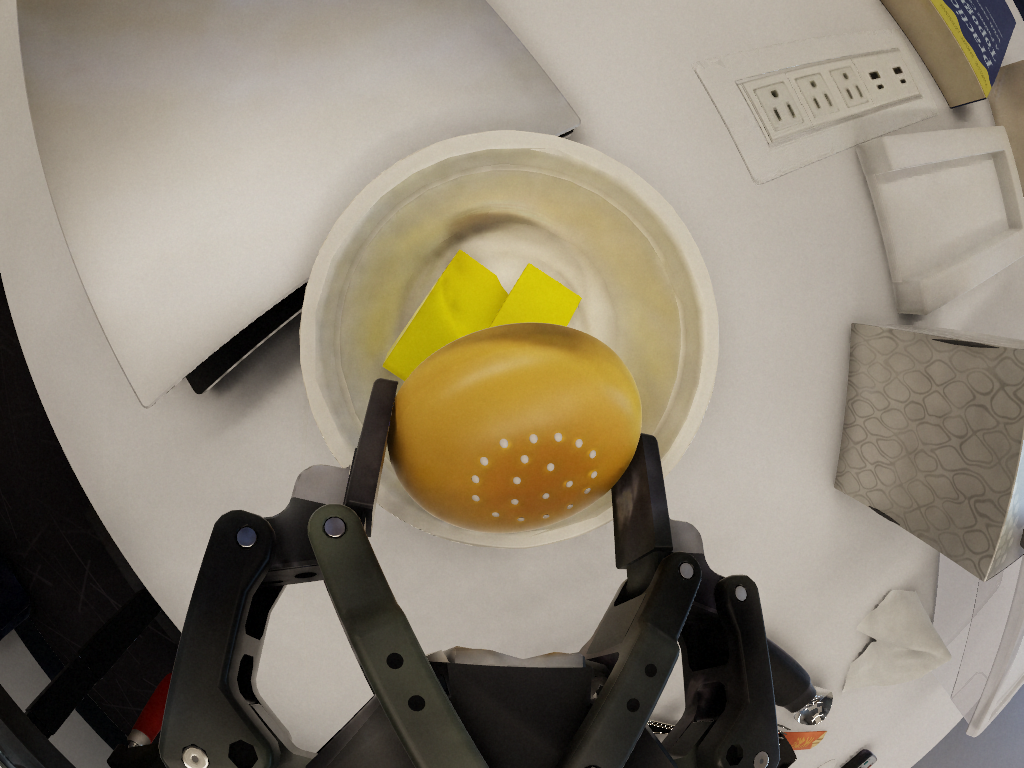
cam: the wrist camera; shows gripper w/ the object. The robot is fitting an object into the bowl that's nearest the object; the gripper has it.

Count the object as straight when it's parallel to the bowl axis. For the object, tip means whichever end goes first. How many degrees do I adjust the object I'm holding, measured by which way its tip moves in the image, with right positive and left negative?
5°
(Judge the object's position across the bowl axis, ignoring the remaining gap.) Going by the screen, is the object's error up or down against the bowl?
The error is down on the screen.
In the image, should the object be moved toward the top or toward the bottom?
Top
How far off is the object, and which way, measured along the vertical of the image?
21.3 mm toward the bottom
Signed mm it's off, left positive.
3.2 mm
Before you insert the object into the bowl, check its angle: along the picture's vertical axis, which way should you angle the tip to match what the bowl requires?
Down
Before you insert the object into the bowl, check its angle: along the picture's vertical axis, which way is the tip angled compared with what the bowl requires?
Up
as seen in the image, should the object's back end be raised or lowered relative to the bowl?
it should be raised.
